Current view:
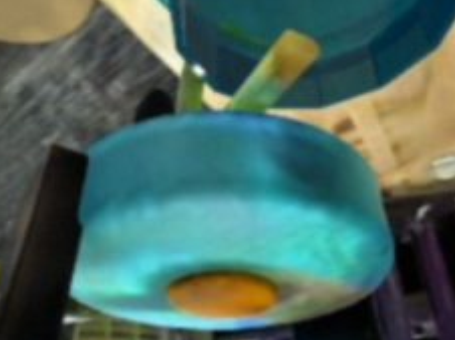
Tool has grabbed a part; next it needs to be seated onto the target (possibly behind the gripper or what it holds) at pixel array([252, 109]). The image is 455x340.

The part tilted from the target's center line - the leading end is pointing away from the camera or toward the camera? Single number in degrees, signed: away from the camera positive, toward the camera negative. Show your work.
If it were straight, the part would be seen about 68° from end-on
It's seen about 59° from end-on
Its back end leans 68 - 59 = 9° toward the camera, so its leading end points away from the camera
=> 9

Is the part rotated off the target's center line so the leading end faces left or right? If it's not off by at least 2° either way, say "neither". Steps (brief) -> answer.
Leading end at (221, 215)
20 mm back along its center line: (223, 300)
If it were straight, that would be at (224, 304)
The difference has a component of 0.2 px left
At about 4.88 px/mm, that's 0.2 / 4.88 = 0.0 mm
Its back end leans asin(0.0 / 20) = 0° that way
=> neither

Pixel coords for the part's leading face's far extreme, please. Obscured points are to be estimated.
(229, 273)

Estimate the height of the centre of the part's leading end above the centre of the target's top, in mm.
28.6 mm

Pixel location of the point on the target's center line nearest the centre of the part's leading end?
(260, 211)

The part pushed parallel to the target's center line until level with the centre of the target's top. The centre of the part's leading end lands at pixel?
(218, 113)
